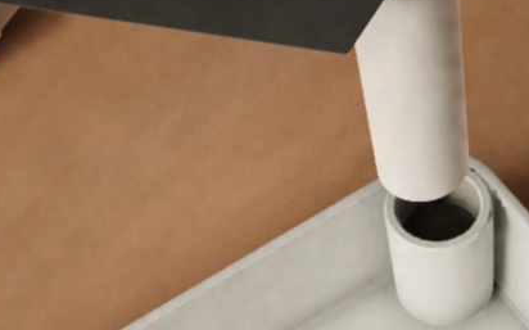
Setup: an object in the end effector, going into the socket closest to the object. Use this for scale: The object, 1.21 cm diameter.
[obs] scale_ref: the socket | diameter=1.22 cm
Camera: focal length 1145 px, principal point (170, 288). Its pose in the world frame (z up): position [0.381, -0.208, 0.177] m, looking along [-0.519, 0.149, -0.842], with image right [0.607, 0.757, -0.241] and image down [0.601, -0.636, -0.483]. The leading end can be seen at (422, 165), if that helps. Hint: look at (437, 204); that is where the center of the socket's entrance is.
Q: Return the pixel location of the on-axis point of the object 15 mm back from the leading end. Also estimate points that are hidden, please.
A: (414, 95)
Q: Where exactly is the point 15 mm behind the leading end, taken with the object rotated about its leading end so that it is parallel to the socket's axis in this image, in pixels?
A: (416, 96)
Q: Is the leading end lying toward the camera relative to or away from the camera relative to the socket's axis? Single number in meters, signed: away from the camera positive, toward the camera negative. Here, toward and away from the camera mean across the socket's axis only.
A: -0.0055
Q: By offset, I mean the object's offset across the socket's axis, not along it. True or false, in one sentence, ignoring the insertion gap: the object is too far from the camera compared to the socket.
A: False, it is not too far from the camera.
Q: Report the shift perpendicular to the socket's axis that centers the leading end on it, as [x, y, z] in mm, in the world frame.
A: [-3.1, 4.8, 0.0]
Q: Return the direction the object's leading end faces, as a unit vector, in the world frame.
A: [0.02, 0.00, -1.00]
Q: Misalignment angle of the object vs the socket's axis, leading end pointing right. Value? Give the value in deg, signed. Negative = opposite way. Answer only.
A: 1
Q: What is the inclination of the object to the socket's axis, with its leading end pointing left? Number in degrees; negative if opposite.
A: -1
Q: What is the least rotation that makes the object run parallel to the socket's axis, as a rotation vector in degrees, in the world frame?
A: [0, 1, 0]
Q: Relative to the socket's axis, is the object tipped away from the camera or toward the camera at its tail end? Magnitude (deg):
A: Away, 1 deg
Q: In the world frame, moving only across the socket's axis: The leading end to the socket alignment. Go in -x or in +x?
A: -x
